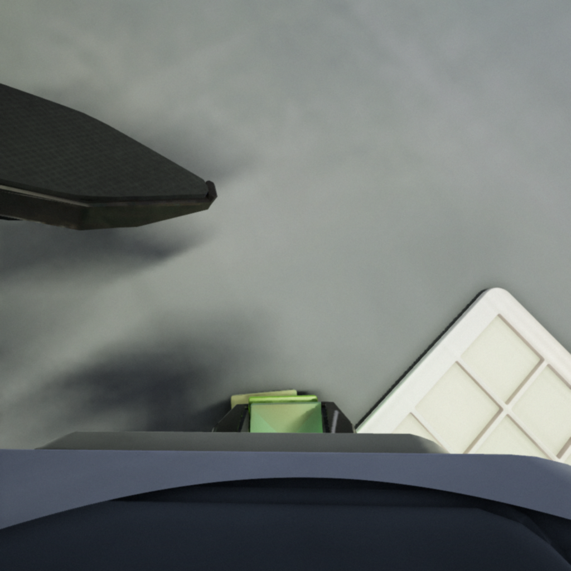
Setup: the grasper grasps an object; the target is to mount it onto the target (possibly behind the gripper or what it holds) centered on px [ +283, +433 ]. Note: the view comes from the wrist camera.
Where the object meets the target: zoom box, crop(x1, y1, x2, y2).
crop(220, 360, 380, 520)
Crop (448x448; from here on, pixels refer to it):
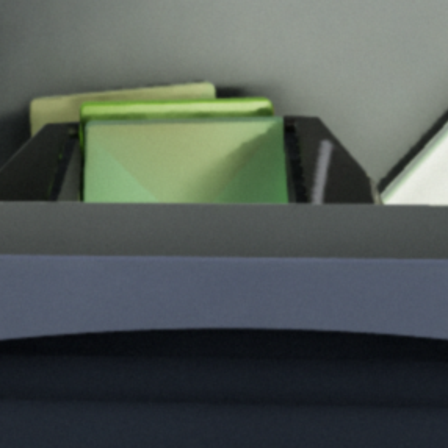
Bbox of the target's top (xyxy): [77, 98, 280, 316]
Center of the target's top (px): x=178, y=204
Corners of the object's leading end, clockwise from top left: x=85, y=120, x=283, y=115, x=283, y=321, x=81, y=332
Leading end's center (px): x=184, y=221

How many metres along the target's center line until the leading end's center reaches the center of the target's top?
Unclear from nearly end-on: about 0.0000 to 0.0160 m. A look from the side would help.
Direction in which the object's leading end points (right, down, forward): [-0.14, 0.09, 0.99]

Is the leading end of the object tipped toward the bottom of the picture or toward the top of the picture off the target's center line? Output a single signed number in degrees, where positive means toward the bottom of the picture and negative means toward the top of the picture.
-6

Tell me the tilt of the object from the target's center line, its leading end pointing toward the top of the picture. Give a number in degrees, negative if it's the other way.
6
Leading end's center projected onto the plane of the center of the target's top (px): x=182, y=216
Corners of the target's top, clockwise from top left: x=79, y=103, x=274, y=98, x=280, y=307, x=77, y=316

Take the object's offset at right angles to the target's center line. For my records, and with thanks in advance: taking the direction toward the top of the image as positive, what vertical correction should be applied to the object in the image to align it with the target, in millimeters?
+1.5 mm
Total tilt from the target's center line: 6 degrees
